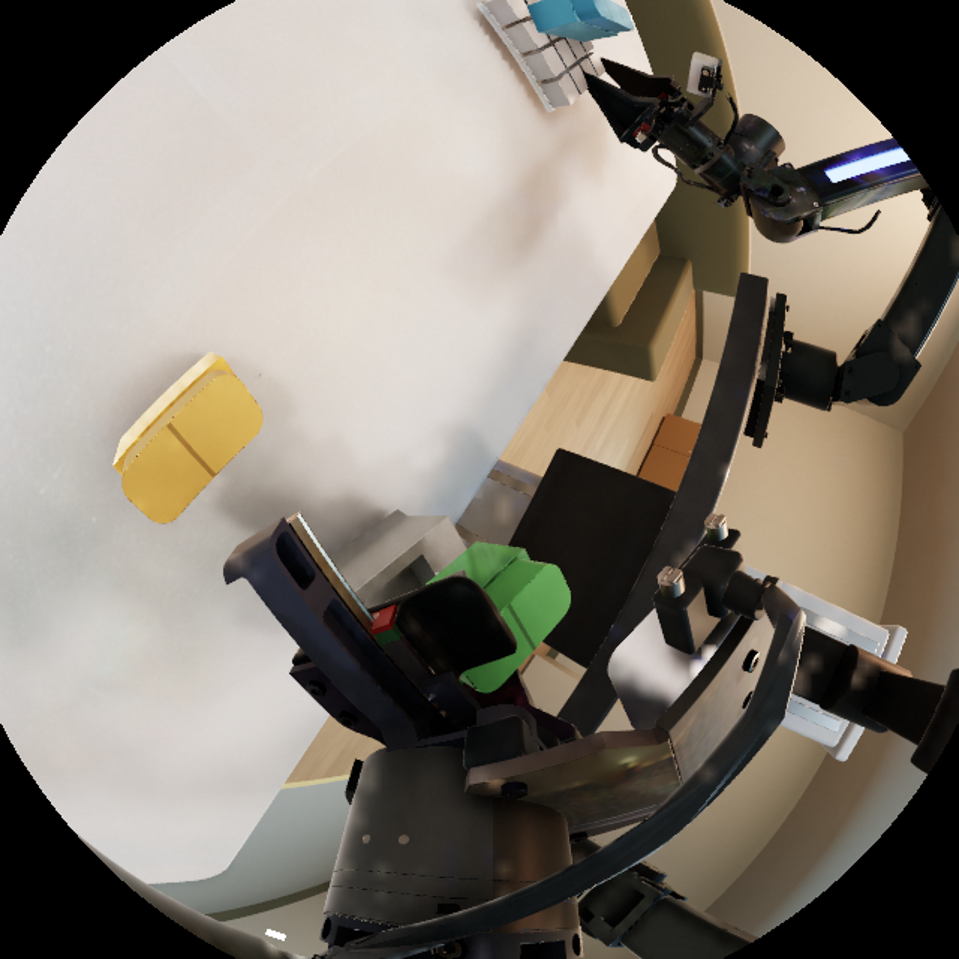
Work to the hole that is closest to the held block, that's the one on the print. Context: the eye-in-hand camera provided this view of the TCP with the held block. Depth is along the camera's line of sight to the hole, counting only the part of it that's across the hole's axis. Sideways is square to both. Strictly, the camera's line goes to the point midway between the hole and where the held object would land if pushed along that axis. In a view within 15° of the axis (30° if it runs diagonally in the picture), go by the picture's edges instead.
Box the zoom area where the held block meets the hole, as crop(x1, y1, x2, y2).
crop(280, 490, 570, 780)
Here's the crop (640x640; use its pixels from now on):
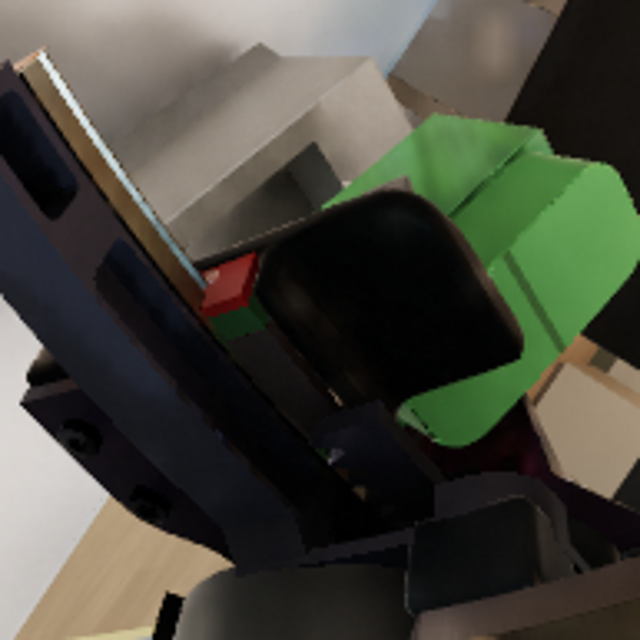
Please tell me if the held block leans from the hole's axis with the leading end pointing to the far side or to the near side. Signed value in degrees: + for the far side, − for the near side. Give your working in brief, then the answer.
Leading end at (373, 240)
50 mm back along its center line: (510, 295)
If it were straight, that would be at (524, 282)
The difference has a component of 8.1 px to the near side
At about 3.65 px/mm, that's 8.1 / 3.65 = 2.2 mm
Its tail end leans asin(2.2 / 50) = 3° that way, so its leading end points to the far side
Answer: 3
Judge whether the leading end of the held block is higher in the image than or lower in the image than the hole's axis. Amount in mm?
15.5 mm higher
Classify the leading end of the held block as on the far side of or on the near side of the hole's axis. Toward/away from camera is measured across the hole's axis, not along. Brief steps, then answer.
Leading end at (373, 240), hole at (257, 263)
Gap along the axis ≈ 25.9 mm
Pushed straight in, it lands at (316, 222)
Its miss has a component of 40.6 px to the far side
Scale that way ≈ 3.37 px/mm
Offset = 40.6 / 3.37 = 12.0 mm
Answer: far side
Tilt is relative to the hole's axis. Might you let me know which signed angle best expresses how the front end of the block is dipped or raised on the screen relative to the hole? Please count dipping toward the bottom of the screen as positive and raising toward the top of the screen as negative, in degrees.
-4°
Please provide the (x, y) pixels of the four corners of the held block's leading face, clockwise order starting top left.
(236, 275), (434, 111), (488, 206), (309, 369)
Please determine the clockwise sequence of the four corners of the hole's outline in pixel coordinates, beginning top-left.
(125, 295), (314, 140), (372, 231), (201, 386)
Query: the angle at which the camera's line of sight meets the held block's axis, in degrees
34
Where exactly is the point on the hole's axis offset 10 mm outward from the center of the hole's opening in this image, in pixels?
(276, 272)
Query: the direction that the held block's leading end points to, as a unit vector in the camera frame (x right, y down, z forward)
[-0.58, 0.05, 0.81]
